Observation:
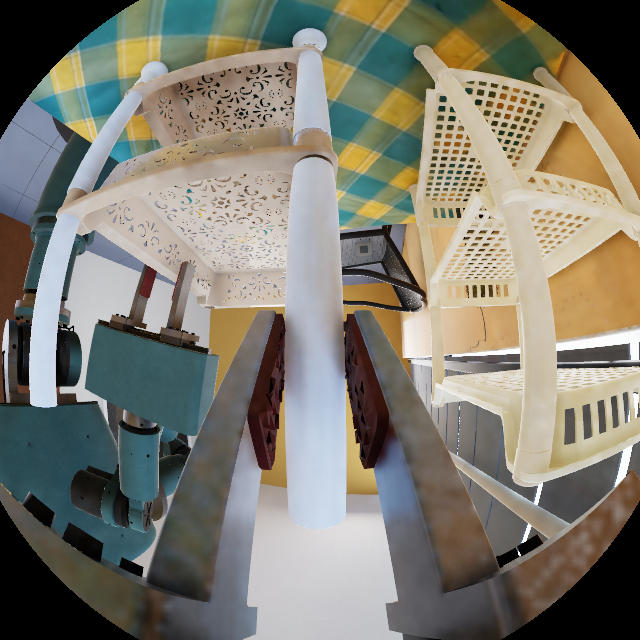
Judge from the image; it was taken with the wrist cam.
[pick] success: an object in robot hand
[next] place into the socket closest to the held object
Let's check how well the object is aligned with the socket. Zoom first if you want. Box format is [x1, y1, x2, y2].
[210, 80, 470, 340]
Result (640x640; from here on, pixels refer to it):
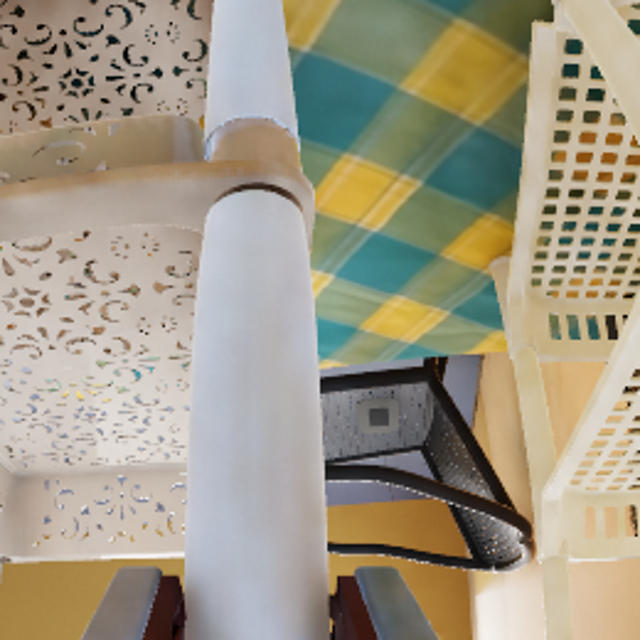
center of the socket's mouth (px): (256, 215)
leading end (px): (254, 222)
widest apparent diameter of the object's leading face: 98 px
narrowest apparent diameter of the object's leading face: 64 px
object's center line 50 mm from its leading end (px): (255, 527)
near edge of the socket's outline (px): (256, 182)
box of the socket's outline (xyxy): [209, 182, 302, 244]
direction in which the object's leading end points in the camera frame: [-0.01, -0.98, 0.18]
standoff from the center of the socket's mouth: 10.2 mm
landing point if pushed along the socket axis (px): (254, 180)
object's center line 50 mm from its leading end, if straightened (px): (258, 528)
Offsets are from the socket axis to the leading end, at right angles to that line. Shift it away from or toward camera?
Away
